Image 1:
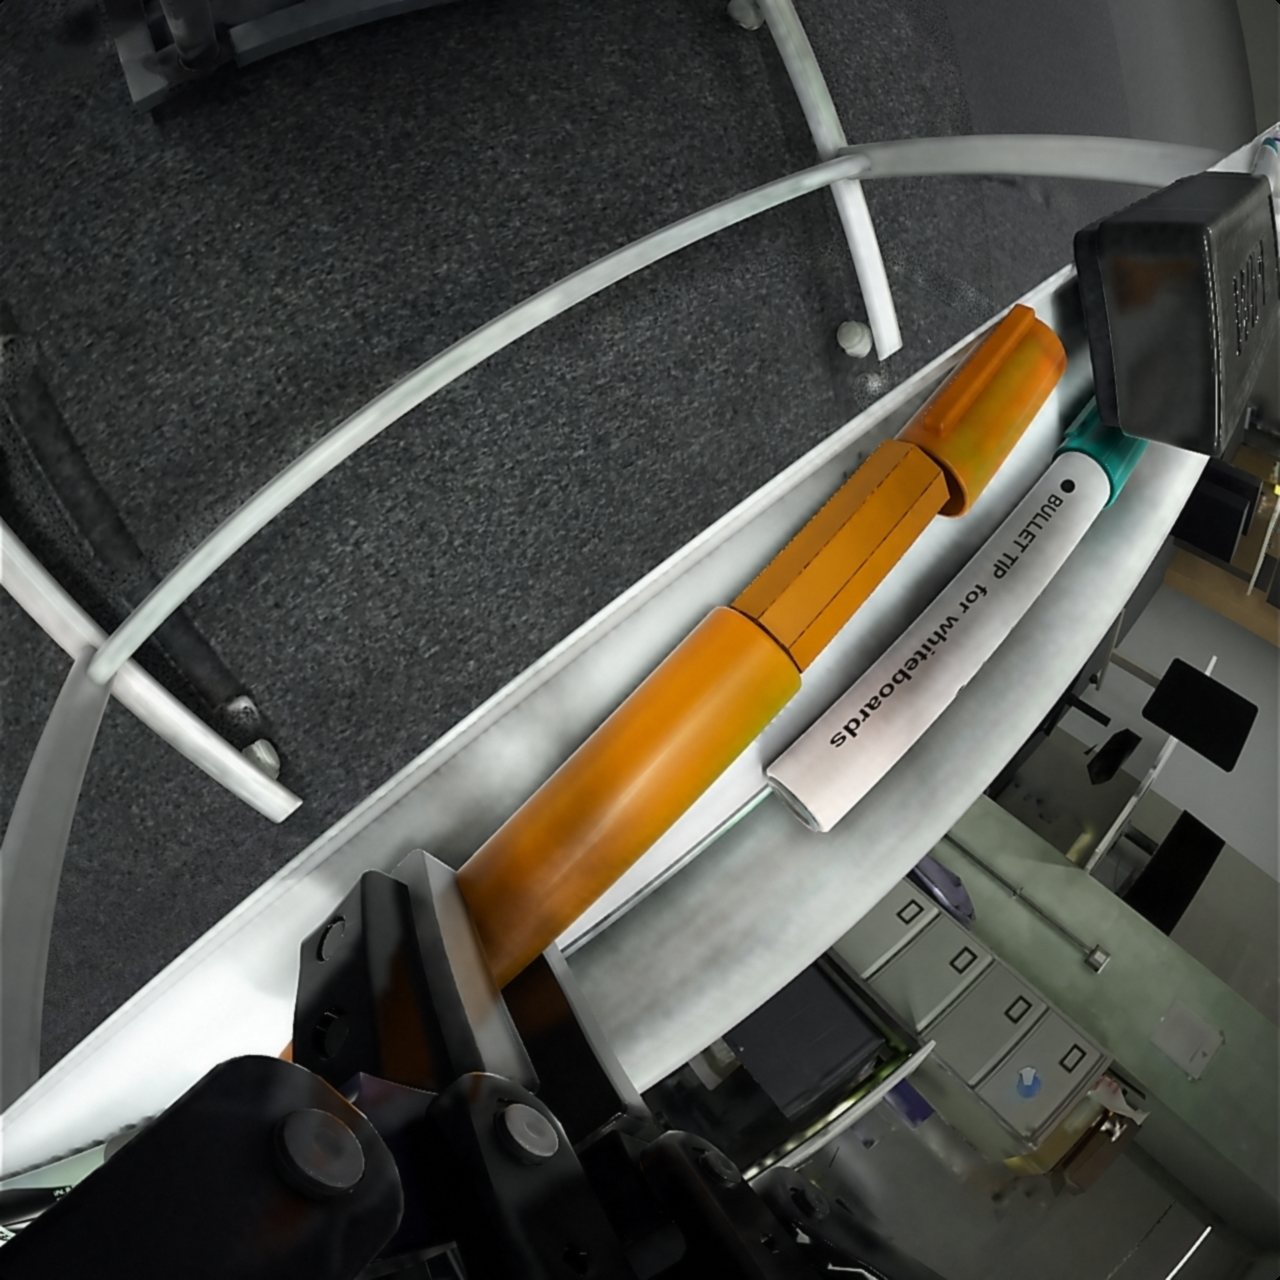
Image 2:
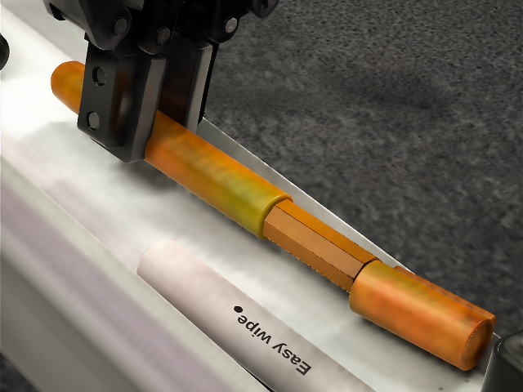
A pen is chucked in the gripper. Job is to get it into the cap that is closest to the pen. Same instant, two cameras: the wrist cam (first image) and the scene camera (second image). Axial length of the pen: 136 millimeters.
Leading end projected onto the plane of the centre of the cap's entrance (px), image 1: (919, 465)
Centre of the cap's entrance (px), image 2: (366, 286)
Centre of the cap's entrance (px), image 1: (925, 481)

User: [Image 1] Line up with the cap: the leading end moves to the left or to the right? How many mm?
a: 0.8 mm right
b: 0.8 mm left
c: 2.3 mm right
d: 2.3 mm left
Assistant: c

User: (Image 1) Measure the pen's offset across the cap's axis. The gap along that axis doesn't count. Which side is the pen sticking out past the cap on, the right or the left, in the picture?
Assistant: left
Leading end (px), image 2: (366, 277)

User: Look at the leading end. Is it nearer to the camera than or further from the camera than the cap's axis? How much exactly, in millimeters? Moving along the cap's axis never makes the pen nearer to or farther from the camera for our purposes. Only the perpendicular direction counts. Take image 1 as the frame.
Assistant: 2.5 mm nearer

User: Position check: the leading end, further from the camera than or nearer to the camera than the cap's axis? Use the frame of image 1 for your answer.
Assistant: Nearer
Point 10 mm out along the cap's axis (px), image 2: (338, 271)
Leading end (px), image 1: (911, 474)
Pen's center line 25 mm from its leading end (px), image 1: (812, 587)
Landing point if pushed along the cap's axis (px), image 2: (373, 281)

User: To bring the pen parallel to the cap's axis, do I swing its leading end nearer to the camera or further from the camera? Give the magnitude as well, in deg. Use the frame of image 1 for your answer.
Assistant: 5° nearer

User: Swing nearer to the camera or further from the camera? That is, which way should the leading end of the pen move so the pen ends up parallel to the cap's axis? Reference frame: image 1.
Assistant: Nearer
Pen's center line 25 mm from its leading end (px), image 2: (304, 236)
